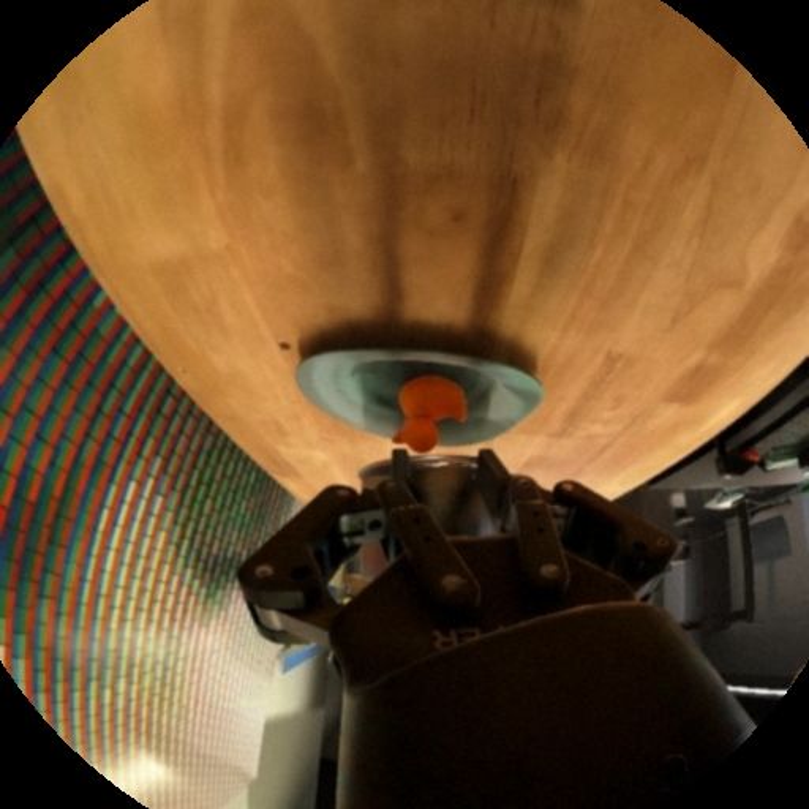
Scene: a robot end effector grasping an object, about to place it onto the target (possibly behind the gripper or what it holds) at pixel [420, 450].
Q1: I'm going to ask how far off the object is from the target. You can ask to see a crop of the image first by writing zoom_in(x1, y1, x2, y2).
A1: zoom_in(330, 390, 550, 610)
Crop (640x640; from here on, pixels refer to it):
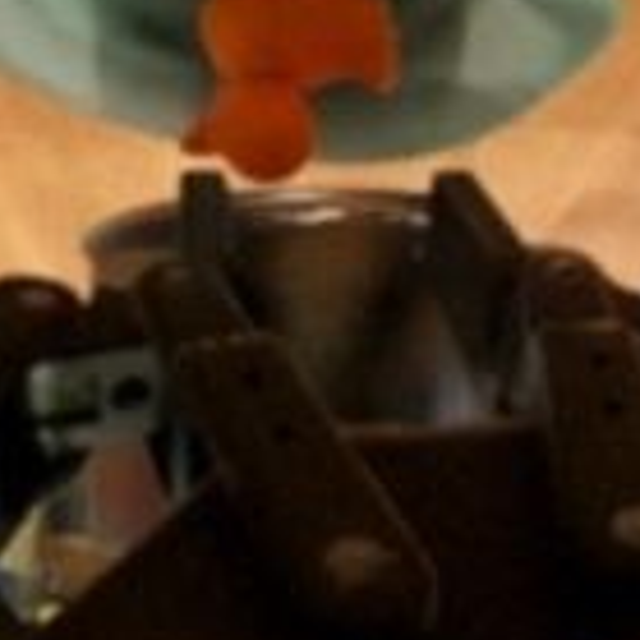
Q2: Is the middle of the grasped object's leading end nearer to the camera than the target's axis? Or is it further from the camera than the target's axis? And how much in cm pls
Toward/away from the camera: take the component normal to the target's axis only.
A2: Hard to tell from this view: somewhere between 0.6 cm further and 1.8 cm further. I'd look again from closer, or from another side.
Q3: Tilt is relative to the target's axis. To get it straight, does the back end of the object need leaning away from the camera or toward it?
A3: Toward the camera
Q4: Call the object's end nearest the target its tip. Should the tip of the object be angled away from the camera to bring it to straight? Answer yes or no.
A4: yes
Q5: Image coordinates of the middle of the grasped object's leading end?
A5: [289, 245]
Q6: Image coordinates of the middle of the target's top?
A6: [262, 175]
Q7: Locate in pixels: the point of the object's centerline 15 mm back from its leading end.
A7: [291, 309]
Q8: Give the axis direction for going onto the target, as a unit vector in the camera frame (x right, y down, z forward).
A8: [0.11, -0.85, 0.51]
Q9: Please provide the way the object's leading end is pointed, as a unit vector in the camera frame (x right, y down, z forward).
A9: [-0.01, -0.90, 0.43]
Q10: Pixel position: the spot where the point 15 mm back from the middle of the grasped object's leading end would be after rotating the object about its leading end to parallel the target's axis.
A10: [283, 307]
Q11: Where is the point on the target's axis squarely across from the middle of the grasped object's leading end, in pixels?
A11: [257, 230]
